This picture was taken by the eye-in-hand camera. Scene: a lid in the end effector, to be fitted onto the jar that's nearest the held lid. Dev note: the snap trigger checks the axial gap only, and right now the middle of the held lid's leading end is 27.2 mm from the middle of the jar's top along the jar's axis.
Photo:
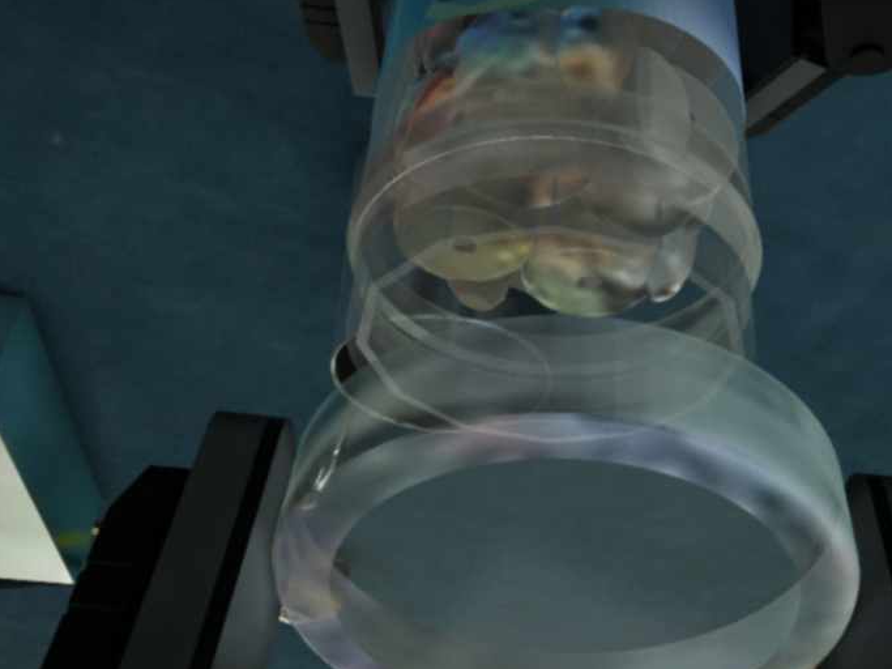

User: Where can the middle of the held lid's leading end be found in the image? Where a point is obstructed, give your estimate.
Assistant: (567, 512)

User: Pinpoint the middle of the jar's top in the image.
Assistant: (545, 352)

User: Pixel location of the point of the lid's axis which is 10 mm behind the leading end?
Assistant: (564, 598)

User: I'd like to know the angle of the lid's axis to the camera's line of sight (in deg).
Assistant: 54

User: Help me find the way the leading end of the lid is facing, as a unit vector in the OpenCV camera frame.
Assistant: [0.02, -0.66, 0.75]

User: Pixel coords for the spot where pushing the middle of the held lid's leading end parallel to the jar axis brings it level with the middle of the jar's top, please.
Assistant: (571, 298)

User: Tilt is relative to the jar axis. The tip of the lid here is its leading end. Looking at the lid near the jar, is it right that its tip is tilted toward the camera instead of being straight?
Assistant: No

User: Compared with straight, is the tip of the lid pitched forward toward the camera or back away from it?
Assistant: The tip is pitched back away from the camera.

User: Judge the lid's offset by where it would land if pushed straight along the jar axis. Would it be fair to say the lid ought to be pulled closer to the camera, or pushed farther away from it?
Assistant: pushed

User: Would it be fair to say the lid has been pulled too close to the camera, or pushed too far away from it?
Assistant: pulled

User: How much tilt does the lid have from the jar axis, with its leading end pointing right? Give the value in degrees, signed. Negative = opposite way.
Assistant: 1
